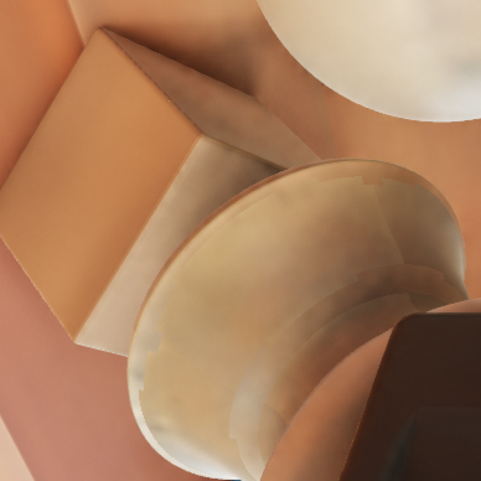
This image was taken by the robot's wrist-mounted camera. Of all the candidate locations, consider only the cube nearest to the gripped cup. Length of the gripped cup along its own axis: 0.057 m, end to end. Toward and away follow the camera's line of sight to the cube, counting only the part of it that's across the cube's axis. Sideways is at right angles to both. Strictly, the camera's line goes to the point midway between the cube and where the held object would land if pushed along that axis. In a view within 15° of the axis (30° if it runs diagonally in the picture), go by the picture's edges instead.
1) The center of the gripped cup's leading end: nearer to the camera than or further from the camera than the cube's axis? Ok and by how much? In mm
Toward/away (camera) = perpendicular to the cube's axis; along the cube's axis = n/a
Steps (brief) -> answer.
Leading end at (297, 316), cube at (227, 272)
Gap along the axis ≈ 18.4 mm
Pushed straight on, it lands at (221, 231)
Its miss has a component of 35.3 px nearer to the camera
Scale that way ≈ 6.12 px/mm
Offset = 35.3 / 6.12 = 5.8 mm
Final answer: nearer, 5.8 mm
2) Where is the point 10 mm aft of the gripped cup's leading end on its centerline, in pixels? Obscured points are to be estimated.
(343, 368)
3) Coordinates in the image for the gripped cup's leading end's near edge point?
(205, 209)
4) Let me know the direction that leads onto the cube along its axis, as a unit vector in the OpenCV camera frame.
[-0.57, -0.52, 0.64]
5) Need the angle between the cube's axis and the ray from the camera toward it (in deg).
44 degrees
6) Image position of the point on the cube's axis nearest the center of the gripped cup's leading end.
(302, 358)
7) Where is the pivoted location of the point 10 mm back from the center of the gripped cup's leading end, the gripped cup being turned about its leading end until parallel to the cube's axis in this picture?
(344, 368)
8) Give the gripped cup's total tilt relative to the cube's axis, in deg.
1 degree
